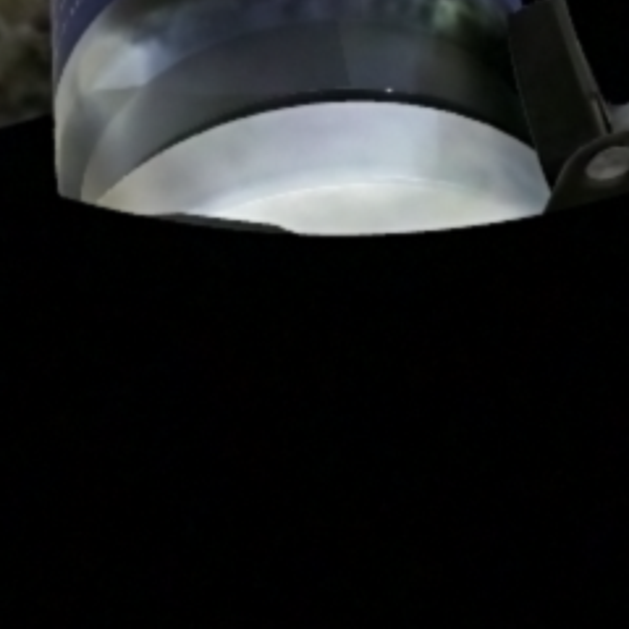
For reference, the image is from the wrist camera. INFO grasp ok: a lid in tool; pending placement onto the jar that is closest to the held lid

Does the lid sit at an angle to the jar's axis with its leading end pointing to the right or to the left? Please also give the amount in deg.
Right, 1°
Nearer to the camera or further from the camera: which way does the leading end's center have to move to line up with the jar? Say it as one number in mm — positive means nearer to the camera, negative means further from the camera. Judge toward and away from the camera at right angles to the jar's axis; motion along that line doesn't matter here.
0.6
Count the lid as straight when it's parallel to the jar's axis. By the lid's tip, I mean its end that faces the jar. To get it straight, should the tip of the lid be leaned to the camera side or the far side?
Lean it 3° to the camera side.
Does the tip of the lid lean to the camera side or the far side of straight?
It leans to the far side, by 3°.
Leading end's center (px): [328, 307]
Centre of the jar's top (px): [323, 264]
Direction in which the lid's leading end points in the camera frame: [-0.11, -0.73, 0.67]
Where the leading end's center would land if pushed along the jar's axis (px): [321, 267]
